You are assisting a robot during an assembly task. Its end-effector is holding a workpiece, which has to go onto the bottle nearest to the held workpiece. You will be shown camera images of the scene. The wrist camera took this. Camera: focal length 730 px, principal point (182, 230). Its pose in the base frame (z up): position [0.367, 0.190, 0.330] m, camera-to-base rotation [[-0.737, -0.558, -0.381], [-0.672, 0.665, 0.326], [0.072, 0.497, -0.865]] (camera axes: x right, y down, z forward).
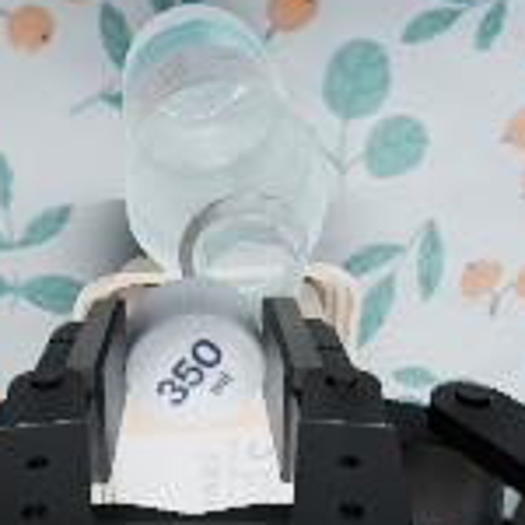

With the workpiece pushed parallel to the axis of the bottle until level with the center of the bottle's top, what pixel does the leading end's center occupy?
(189, 310)

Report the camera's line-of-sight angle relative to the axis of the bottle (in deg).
35.5

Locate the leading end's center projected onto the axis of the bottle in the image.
(258, 307)

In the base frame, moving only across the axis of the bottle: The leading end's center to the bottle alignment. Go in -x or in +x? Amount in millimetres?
6.7 mm -x

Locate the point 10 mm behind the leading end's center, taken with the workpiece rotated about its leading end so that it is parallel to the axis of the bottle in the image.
(196, 361)

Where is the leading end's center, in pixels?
(192, 332)

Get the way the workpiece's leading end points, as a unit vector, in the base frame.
[-0.04, -0.01, -1.00]

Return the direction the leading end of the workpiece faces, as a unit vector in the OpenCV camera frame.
[-0.04, -0.48, 0.88]

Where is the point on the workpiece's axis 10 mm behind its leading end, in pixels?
(194, 360)

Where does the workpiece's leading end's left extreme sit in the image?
(127, 343)

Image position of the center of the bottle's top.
(252, 286)

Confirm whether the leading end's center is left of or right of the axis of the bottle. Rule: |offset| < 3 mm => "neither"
left

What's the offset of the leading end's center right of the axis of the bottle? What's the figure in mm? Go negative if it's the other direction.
-15.5
